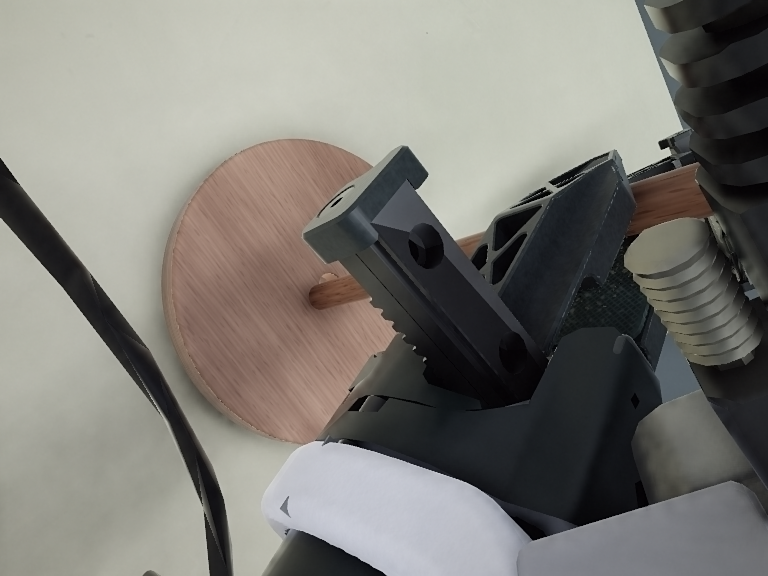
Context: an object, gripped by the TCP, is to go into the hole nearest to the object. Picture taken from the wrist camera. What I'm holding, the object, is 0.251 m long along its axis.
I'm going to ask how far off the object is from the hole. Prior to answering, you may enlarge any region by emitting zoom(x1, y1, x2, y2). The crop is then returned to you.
zoom(270, 270, 370, 370)
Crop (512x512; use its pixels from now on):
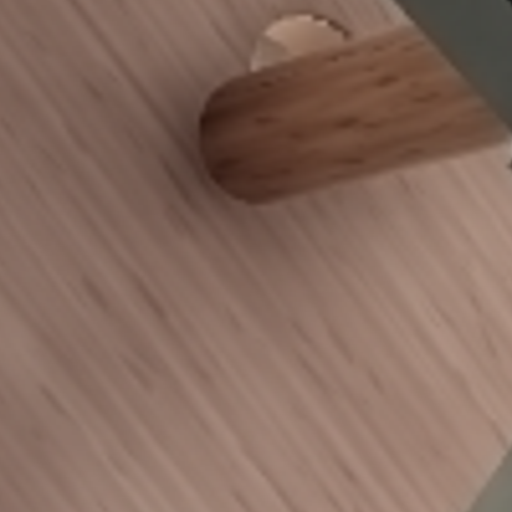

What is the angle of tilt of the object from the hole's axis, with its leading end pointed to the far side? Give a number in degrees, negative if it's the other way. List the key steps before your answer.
Leading end at [253, 140]
30 mm back along its center line: [437, 89]
If it were straight, that would be at [443, 84]
The difference has a component of 6.8 px to the near side
At about 9.88 px/mm, that's 6.8 / 9.88 = 0.7 mm
Its tail end leans asin(0.7 / 30) = 1° that way, so its leading end points to the far side
So: 1

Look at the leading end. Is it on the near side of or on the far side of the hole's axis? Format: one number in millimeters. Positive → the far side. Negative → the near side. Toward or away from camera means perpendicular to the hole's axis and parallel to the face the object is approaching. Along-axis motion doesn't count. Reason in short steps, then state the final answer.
Leading end at [253, 140], hole at [313, 82]
Gap along the axis ≈ 0.3 mm
Pushed straight in, it lands at [251, 140]
Its miss has a component of 76.0 px to the near side
Scale that way ≈ 9.24 px/mm
Offset = 76.0 / 9.24 = 8.2 mm
So: -8.2

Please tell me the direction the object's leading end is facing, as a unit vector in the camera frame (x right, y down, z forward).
[-0.60, 0.15, 0.79]
